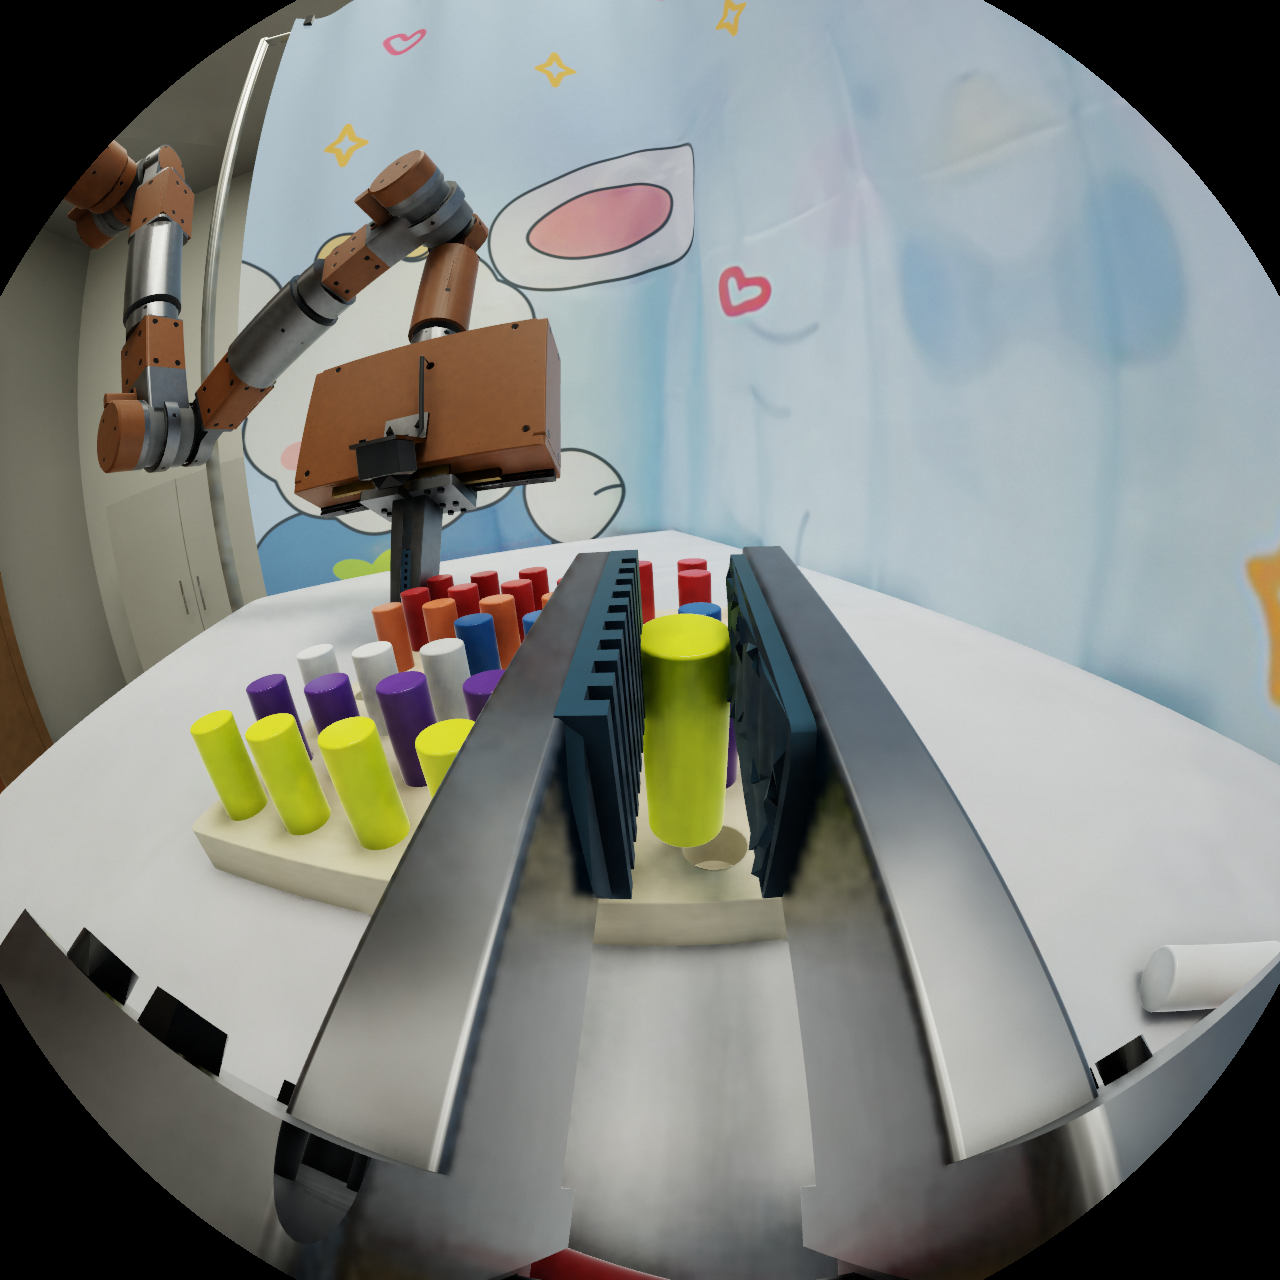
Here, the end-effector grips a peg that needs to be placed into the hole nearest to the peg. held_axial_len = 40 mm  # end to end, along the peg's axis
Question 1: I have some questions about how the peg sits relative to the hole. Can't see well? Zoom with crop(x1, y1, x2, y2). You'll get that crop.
crop(520, 560, 970, 1010)
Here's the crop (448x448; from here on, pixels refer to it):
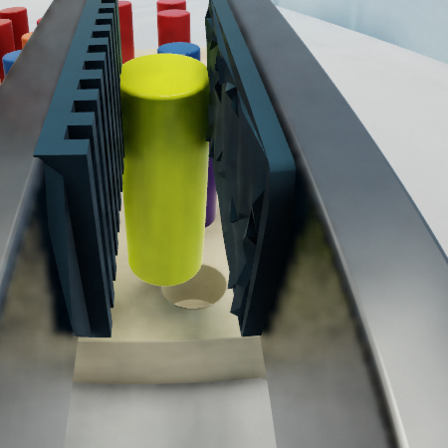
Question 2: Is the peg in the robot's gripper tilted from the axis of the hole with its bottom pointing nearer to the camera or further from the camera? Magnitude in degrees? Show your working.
Bottom at (165,259)
30 mm back along its center line: (163,130)
If it were straight, that would be at (162,119)
The difference has a component of 10.4 px nearer to the camera
At about 2.71 px/mm, that's 10.4 / 2.71 = 3.8 mm
Its upper end leans asin(3.8 / 30) = 7° that way, so its bottom points further from the camera
Answer: 7 degrees further
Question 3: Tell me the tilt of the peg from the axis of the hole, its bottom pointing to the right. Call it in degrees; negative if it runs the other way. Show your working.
Bottom at (165,259)
30 mm back along its center line: (163,130)
If it were straight, that would be at (162,119)
The difference has a component of 2.3 px to the right
At about 6.23 px/mm, that's 2.3 / 6.23 = 0.4 mm
Its upper end leans asin(0.4 / 30) = 1° that way, so its bottom points to the left
Answer: -1
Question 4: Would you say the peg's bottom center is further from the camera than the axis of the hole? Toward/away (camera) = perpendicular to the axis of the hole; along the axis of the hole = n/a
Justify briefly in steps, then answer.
Bottom at (165,259), hole at (193,284)
Gap along the axis ≈ 11.9 mm
Pushed straight in, it lands at (166,301)
Its miss has a component of 16.9 px nearer to the camera
Scale that way ≈ 3.26 px/mm
Offset = 16.9 / 3.26 = 5.2 mm
Answer: No
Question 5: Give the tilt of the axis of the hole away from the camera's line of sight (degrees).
46
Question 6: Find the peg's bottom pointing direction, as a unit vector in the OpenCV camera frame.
[0.06, 0.88, 0.46]
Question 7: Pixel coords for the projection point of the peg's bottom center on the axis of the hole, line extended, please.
(194,242)
